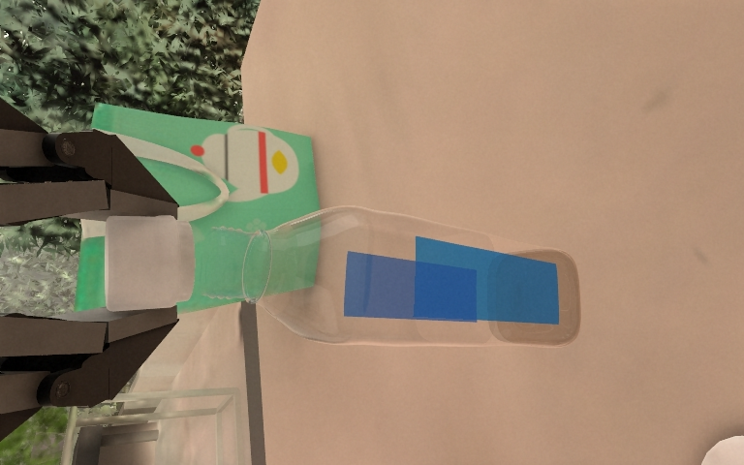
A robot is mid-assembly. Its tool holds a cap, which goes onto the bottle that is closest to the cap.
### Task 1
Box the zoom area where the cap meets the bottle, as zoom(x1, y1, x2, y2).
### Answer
zoom(80, 180, 240, 340)
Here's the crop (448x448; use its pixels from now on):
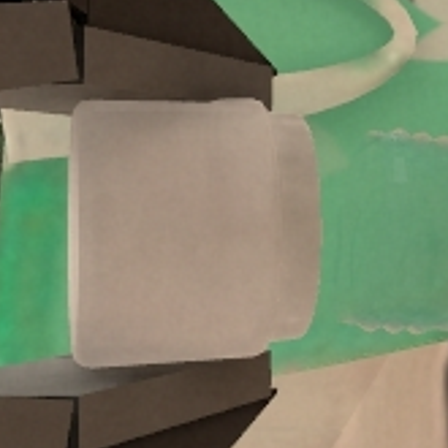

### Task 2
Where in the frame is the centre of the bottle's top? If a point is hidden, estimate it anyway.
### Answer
x=372, y=227

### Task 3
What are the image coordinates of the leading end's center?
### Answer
x=298, y=225

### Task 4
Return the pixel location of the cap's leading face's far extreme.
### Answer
x=277, y=223

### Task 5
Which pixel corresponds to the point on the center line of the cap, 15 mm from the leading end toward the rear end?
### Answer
x=165, y=229

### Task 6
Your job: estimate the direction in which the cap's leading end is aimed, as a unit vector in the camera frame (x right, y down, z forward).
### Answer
[0.82, 0.00, 0.57]

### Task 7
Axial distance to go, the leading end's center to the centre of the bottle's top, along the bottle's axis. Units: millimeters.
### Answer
9 mm

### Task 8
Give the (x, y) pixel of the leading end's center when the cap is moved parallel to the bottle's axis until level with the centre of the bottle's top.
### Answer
x=366, y=233

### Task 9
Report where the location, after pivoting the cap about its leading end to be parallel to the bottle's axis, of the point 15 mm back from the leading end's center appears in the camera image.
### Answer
x=167, y=210

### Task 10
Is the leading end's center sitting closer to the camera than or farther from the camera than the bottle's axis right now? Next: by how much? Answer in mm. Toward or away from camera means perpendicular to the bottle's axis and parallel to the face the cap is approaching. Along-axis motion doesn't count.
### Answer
3 mm farther

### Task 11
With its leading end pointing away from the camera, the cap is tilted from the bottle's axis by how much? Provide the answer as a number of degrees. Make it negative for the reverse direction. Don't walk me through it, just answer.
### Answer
+0.5

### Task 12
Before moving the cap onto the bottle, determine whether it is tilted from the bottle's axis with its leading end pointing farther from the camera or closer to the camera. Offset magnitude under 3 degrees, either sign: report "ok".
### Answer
ok

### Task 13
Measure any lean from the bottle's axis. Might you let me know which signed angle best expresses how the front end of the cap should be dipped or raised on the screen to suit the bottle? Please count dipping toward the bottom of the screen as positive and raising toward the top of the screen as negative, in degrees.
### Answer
+8.8°

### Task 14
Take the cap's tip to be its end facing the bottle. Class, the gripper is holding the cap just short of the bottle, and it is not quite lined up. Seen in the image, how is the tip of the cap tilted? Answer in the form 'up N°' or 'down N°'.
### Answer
up 8.8°

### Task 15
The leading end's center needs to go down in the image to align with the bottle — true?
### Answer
no

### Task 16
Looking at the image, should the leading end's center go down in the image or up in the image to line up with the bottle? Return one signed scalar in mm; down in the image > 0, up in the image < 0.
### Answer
-1
